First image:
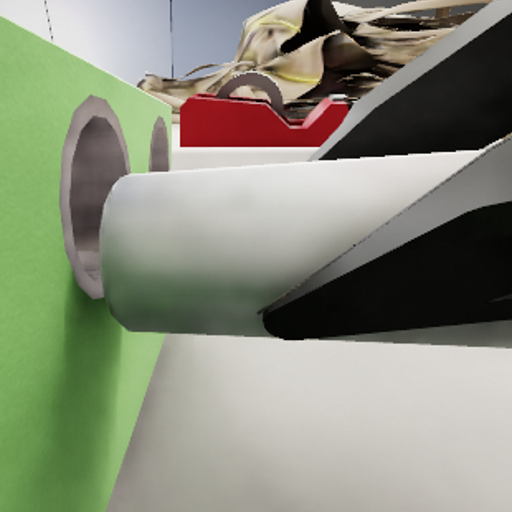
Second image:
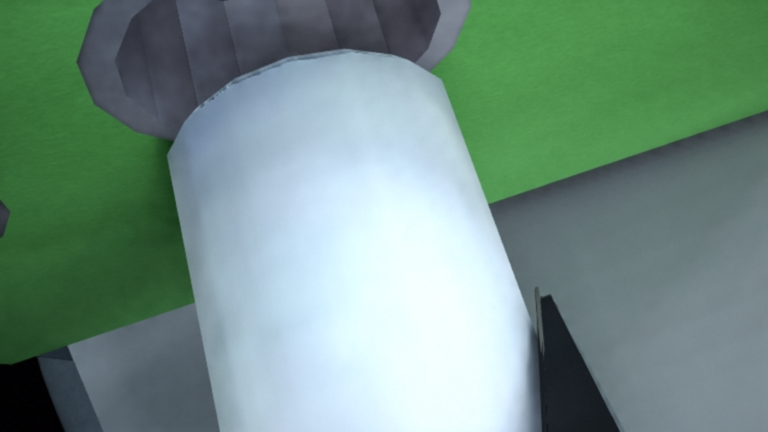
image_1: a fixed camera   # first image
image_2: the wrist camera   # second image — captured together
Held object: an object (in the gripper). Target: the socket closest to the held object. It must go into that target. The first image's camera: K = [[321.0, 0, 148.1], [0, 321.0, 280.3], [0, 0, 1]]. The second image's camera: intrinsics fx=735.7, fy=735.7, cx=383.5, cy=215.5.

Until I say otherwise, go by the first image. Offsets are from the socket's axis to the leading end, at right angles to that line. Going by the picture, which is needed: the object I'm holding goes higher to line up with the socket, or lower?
higher

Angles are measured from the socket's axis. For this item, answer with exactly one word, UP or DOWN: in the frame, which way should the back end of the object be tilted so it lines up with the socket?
DOWN

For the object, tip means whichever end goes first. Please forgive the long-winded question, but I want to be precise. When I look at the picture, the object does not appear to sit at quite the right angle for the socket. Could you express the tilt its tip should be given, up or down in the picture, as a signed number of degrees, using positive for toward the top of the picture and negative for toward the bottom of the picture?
+4°

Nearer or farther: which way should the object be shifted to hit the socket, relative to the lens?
Nearer

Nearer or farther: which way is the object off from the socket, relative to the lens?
Farther

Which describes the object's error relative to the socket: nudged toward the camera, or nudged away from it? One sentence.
It's nudged away from the camera.
